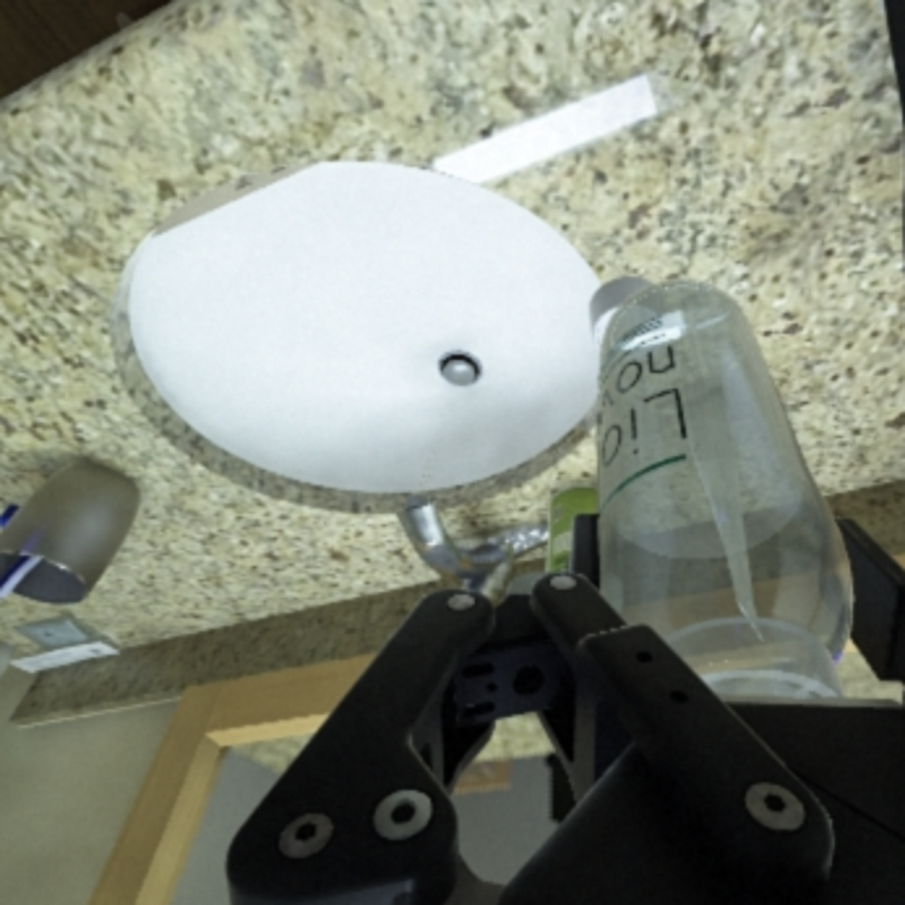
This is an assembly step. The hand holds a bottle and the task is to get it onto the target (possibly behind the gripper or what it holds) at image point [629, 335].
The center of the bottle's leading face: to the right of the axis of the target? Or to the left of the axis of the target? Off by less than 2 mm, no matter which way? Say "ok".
right
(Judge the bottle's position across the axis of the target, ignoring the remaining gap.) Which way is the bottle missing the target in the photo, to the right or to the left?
It's missing it to the right.
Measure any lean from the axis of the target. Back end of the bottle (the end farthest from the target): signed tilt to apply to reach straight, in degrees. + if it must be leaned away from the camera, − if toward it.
6°
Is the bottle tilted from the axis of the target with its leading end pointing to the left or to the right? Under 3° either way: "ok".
ok
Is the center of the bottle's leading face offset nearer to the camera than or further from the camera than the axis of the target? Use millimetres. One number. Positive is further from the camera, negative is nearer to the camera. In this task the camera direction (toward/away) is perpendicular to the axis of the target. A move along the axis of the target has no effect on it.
-20
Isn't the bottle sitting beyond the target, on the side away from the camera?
No
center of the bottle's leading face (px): (674, 344)
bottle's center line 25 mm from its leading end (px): (681, 381)
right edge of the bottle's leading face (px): (748, 333)
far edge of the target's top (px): (634, 364)
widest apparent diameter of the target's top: 75 px
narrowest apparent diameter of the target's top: 60 px
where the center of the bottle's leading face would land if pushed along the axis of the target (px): (664, 291)
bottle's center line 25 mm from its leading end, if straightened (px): (682, 387)
